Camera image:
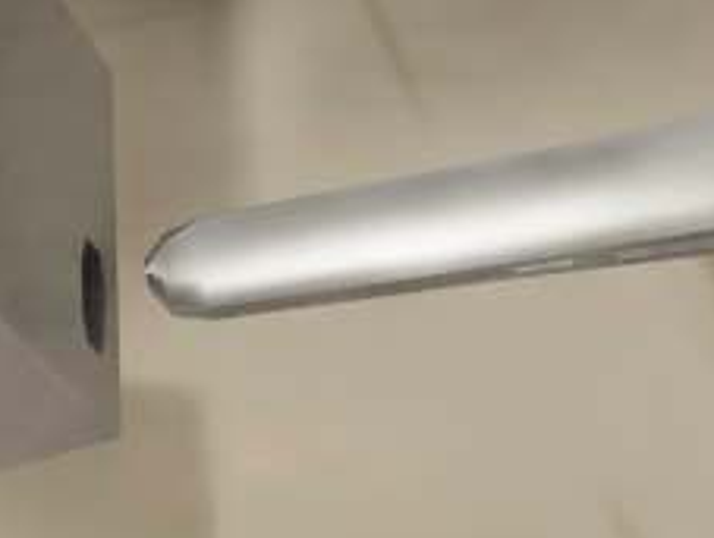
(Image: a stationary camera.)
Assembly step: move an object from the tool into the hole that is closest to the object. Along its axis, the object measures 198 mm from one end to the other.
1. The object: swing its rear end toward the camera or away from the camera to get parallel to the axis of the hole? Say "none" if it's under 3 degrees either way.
toward

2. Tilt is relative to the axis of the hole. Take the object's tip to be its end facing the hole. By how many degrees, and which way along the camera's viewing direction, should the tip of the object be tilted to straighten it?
10° away from the camera

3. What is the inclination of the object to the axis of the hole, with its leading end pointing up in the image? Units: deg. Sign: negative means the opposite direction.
8

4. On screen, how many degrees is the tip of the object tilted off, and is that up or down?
8°, up

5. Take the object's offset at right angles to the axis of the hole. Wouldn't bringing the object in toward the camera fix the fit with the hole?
Yes

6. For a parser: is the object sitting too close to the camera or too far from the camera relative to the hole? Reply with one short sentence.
It is too far from the camera.

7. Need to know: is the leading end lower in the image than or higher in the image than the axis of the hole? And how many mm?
higher, 0.2 mm

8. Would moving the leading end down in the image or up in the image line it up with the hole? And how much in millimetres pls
down, 0.2 mm
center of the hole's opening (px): (93, 296)
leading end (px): (149, 277)
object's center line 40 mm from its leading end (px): (558, 208)
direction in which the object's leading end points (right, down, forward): [-0.98, 0.16, 0.15]
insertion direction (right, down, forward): [-0.91, 0.27, 0.32]
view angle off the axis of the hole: 68 degrees
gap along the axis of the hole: 4.9 mm
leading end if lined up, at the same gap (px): (139, 282)
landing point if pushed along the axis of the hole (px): (105, 291)
